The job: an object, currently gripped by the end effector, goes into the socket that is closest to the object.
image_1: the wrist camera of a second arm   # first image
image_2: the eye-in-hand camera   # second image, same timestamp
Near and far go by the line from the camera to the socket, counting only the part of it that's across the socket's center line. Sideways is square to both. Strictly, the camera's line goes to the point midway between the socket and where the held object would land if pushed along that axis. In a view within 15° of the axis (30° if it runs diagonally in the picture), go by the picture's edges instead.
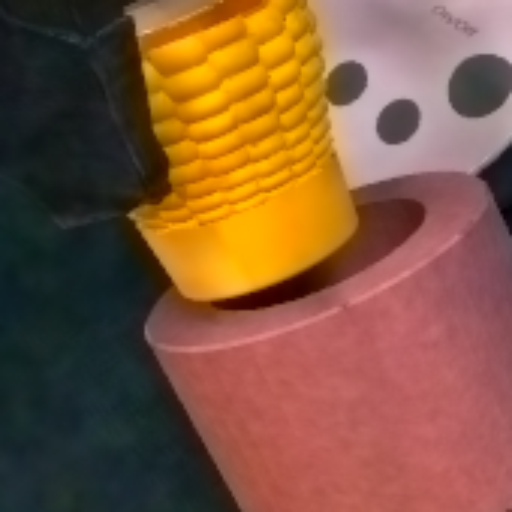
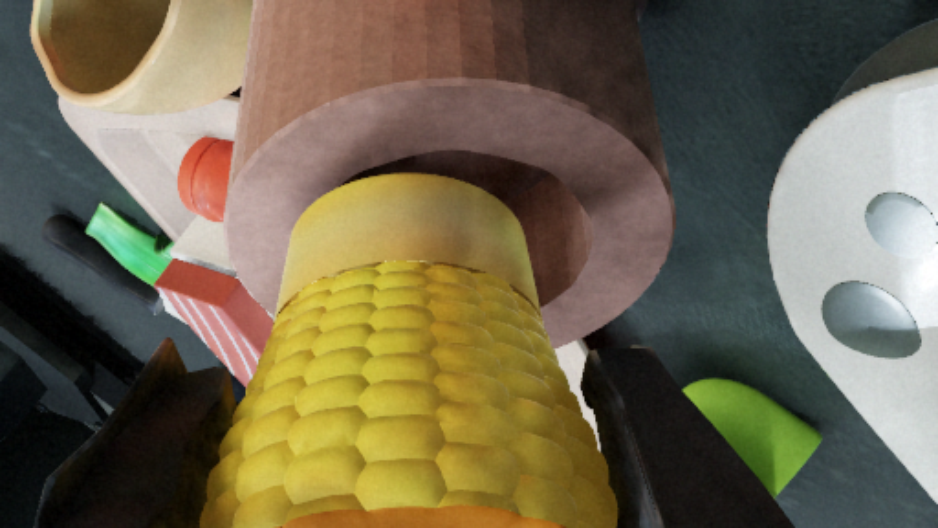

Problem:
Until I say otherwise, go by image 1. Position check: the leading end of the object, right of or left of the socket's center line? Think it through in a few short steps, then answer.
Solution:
Leading end at [272, 257], socket at [320, 252]
Gap along the axis ≈ 3.1 mm
Pushed straight in, it lands at [281, 274]
Its miss has a component of 44.9 px left
Scale that way ≈ 7.25 px/mm
Offset = 44.9 / 7.25 = 6.2 mm
Answer: left
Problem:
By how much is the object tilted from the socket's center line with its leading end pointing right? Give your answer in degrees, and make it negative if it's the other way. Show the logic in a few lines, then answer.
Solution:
Leading end at [272, 257]
30 mm back along its center line: [185, 76]
If it were straight, that would be at [180, 77]
The difference has a component of 5.2 px right
At about 7.72 px/mm, that's 5.2 / 7.72 = 0.7 mm
Its tail end leans asin(0.7 / 30) = 1° that way, so its leading end points left
Answer: -1
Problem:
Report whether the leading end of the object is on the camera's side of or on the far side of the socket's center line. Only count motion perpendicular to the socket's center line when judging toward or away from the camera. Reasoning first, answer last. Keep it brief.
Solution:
Image 1: leading end at [272, 257], socket at [320, 252]
Image 2: leading end at [408, 247], socket at [451, 249]
Let g be the gap along the axis, d the offset away from image 1's camera, and s the offset to the right in image 1
s ≈ -6.2 mm
In image 1 it looks 2.3 mm out along the axis: 0.95 g + 0.31 d = 2.3
In image 2 it looks -4.7 mm across the axis (right is positive): 0.88 d + 0.48 s = -4.7
Solving: g = 3.1 mm, d = -2.0 mm
Answer: camera's side
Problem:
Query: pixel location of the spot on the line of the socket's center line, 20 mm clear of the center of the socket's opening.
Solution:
[262, 137]
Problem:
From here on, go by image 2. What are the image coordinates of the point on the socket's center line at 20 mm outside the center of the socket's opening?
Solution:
[456, 398]
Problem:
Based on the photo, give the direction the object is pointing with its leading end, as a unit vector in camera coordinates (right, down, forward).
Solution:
[-0.04, -0.80, 0.60]
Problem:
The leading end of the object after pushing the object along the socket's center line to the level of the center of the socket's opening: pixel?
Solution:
[408, 226]
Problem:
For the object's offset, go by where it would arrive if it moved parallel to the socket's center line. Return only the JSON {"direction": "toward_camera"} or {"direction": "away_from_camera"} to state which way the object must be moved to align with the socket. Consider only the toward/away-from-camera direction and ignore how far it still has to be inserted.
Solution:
{"direction": "away_from_camera"}
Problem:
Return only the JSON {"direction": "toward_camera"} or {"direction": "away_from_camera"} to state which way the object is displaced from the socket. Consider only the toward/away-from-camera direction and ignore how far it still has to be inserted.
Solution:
{"direction": "toward_camera"}
